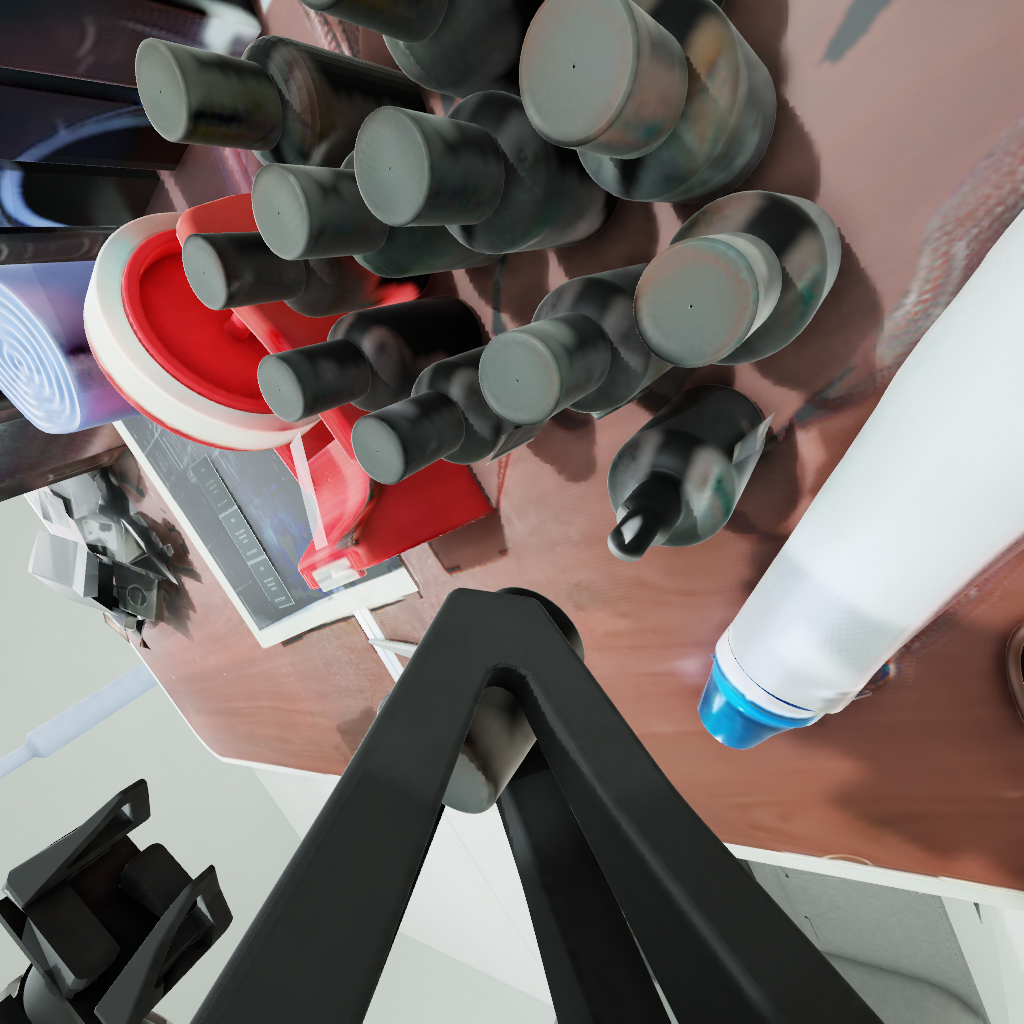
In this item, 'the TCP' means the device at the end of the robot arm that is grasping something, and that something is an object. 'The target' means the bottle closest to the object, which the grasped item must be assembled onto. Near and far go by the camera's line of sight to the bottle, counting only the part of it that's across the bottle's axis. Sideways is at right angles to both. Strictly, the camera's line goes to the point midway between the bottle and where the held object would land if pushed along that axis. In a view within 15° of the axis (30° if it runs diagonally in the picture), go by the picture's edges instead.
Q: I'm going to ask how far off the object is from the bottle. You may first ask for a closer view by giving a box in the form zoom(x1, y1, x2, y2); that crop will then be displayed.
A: zoom(380, 390, 700, 710)
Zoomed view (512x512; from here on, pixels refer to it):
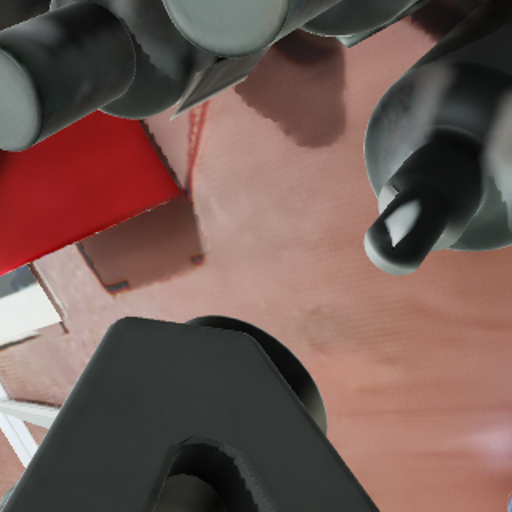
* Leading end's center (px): (244, 392)
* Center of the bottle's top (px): (393, 248)
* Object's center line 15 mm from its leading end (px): (168, 484)
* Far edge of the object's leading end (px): (210, 438)
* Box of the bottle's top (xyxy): [364, 220, 423, 275]
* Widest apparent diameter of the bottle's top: 64 px
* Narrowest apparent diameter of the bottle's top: 50 px
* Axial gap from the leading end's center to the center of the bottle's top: 39 mm
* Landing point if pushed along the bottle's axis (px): (375, 232)
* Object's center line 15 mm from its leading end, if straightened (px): (169, 485)
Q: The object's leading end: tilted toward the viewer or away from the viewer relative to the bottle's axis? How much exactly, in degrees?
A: 0 degrees
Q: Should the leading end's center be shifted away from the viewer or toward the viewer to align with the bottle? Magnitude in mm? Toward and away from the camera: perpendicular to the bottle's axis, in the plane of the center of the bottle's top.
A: 0 mm
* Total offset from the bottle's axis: 3 mm
